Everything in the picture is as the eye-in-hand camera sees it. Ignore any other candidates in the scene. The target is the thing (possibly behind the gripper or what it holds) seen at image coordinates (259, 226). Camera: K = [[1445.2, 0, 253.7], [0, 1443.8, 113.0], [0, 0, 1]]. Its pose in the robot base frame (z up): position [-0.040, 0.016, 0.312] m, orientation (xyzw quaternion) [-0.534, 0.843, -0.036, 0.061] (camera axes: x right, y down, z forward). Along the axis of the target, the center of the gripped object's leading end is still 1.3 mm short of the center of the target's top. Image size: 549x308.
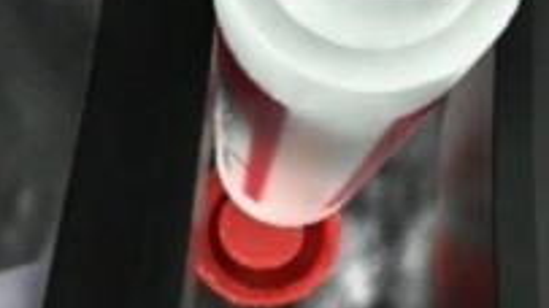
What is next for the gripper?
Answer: Tilt the gripped object's tail end 5° left, pivoting on its leading end. Shift the gripped object 3.5 mm left and 8.3 mm down in the image. Then guide it straight on.
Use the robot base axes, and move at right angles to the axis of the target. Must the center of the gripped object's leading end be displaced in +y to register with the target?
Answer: yes
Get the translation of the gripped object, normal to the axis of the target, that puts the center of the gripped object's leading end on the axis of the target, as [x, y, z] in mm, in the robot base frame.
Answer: [-6.0, 6.7, 0.0]
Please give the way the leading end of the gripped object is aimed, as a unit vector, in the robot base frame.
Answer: [0.01, 0.09, -1.00]
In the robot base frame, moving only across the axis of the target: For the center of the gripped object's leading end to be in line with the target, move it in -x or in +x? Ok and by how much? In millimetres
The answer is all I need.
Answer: 6.0 mm -x
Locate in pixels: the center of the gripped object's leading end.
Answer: (289, 153)
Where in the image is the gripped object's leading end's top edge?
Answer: (289, 81)
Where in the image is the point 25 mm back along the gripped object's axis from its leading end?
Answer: (301, 122)
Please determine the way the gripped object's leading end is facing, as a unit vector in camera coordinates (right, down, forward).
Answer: [-0.02, 0.15, 0.99]
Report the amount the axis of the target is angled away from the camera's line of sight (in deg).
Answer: 4
